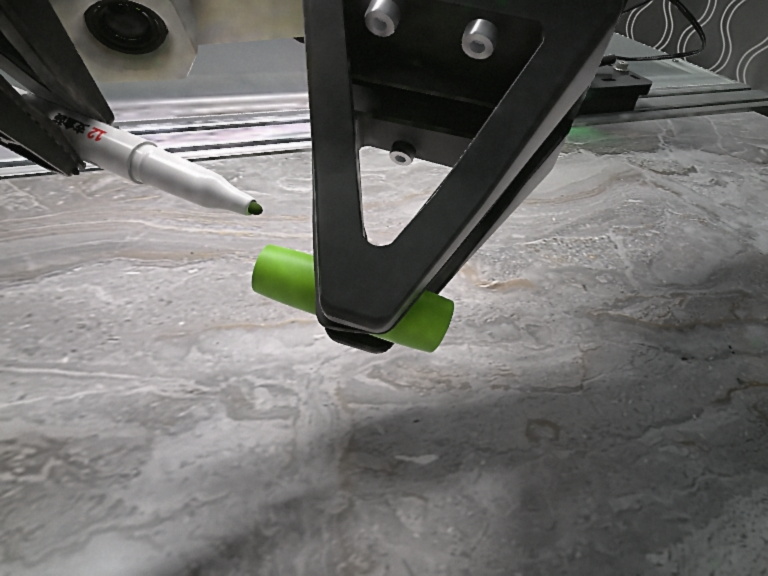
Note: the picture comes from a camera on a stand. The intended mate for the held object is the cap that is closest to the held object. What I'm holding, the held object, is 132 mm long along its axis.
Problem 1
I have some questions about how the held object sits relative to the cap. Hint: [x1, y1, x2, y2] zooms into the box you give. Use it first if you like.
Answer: [100, 80, 380, 360]
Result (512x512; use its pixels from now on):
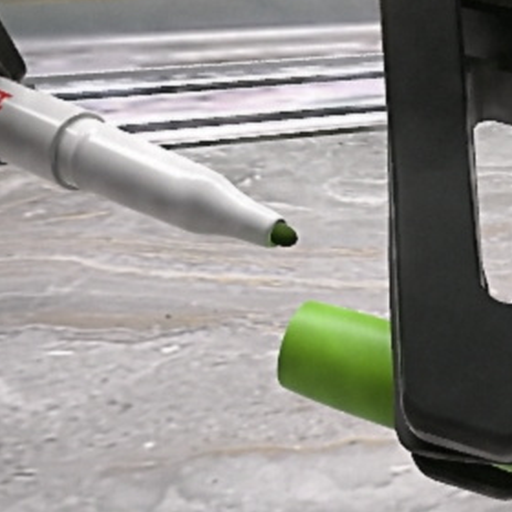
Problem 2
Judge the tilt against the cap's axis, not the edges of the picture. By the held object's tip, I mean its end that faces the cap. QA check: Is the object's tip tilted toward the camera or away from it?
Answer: The tip is tilted 9° toward the camera.
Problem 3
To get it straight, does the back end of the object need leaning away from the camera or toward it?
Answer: Toward the camera
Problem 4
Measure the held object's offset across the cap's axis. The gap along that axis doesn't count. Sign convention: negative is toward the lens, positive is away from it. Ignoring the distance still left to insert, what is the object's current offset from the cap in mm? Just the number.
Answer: -4
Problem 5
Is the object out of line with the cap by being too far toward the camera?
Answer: Yes
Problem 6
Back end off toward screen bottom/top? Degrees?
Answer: Toward screen top, 5°
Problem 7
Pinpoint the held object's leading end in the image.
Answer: (296, 241)
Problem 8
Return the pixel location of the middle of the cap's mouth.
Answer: (298, 344)
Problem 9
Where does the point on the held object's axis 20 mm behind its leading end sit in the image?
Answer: (160, 184)
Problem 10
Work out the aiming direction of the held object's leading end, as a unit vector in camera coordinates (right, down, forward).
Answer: [0.88, 0.38, -0.29]
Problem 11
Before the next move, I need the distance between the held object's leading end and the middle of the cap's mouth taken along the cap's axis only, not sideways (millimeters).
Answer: 2
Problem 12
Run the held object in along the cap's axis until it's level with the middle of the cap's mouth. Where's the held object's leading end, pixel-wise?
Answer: (315, 247)
